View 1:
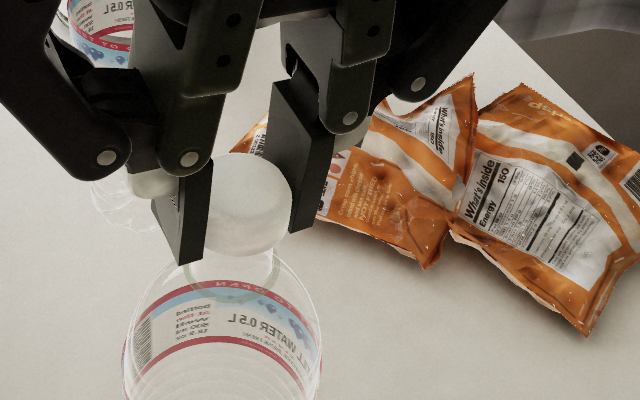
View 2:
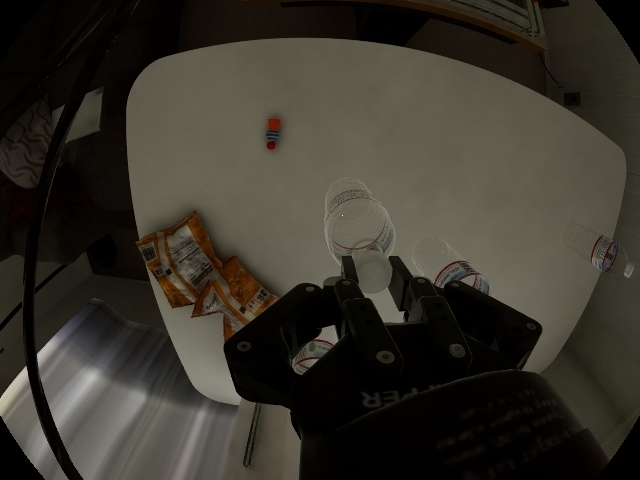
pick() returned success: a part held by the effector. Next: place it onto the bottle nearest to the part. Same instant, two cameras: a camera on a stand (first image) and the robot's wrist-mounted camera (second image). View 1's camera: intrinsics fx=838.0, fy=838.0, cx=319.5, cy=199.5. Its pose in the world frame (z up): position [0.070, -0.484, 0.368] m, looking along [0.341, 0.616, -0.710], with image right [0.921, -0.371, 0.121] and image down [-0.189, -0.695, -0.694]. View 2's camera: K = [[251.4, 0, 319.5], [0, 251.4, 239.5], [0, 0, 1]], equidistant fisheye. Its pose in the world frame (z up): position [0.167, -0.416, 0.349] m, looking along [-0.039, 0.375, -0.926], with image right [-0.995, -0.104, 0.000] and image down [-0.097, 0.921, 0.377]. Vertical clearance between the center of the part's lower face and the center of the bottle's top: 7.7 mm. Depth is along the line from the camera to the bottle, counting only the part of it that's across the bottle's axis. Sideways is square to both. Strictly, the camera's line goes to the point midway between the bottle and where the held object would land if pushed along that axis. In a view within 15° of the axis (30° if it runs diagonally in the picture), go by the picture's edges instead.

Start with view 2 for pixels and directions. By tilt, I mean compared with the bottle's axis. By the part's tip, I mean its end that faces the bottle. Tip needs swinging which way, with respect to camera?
Toward the camera.
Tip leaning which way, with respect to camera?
Away from the camera.
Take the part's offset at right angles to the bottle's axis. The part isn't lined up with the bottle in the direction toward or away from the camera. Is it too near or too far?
Too far
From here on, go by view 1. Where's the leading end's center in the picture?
(236, 216)
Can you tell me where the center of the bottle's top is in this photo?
(233, 239)
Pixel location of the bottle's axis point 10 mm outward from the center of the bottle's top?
(235, 214)
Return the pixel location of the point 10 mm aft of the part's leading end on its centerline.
(239, 191)
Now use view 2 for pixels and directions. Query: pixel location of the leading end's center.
(369, 269)
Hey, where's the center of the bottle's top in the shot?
(369, 262)
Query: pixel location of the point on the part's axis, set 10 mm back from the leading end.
(372, 275)
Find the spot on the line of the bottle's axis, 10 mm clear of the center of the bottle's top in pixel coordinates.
(372, 269)
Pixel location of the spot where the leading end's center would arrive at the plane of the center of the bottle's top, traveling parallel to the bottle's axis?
(367, 263)
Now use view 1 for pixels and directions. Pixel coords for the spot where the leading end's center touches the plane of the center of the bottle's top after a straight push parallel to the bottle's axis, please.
(235, 235)
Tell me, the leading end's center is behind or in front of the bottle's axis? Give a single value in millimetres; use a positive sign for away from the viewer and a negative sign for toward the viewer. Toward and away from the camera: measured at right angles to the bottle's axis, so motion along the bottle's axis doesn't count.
2
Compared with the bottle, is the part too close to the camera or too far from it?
Too far
